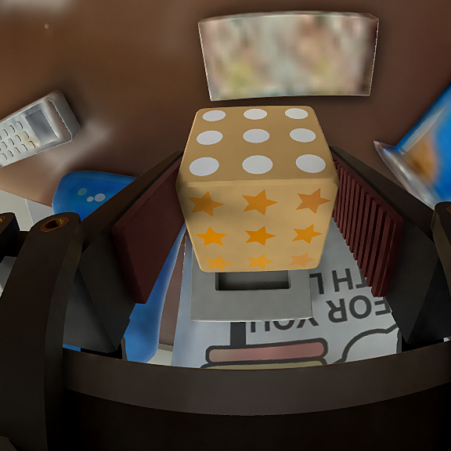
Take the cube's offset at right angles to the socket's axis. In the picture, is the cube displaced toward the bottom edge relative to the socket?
Yes
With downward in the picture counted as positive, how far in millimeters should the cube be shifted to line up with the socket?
-4.9 mm
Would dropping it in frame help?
No
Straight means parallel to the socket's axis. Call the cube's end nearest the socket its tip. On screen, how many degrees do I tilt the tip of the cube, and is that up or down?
19°, up
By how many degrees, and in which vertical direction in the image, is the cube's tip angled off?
19° down
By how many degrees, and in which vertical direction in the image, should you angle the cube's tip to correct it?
19° up
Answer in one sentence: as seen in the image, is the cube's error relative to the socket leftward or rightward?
Its error is rightward.
